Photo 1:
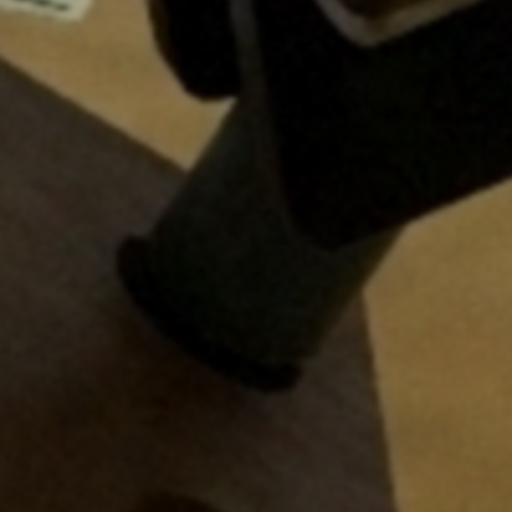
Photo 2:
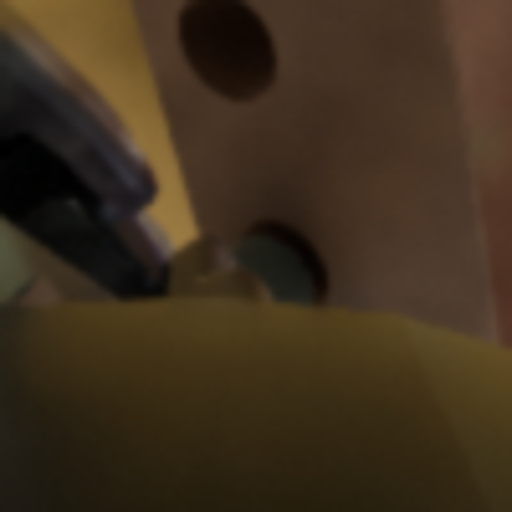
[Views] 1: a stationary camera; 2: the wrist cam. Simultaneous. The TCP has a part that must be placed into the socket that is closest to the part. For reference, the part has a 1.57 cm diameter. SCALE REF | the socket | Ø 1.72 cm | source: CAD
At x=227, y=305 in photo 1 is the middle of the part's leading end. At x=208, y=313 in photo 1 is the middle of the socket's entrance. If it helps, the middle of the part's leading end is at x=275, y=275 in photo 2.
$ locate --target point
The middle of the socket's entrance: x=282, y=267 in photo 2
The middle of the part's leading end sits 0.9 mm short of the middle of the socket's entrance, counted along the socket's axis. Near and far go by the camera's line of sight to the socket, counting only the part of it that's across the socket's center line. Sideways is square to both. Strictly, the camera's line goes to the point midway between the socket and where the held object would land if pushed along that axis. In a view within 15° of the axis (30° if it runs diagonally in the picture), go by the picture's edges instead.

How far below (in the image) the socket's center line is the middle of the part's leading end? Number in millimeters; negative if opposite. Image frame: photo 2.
0.1

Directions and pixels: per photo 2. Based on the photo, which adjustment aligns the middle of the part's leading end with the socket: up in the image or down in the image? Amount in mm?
0.1 mm up
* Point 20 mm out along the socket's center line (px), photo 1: x=361, y=116
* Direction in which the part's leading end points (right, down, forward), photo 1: [-0.52, 0.69, 0.51]
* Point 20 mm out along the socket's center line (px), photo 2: x=203, y=338
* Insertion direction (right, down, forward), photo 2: [0.62, -0.56, 0.56]
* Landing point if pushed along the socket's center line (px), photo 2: x=278, y=272
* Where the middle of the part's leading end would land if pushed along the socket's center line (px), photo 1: x=220, y=313
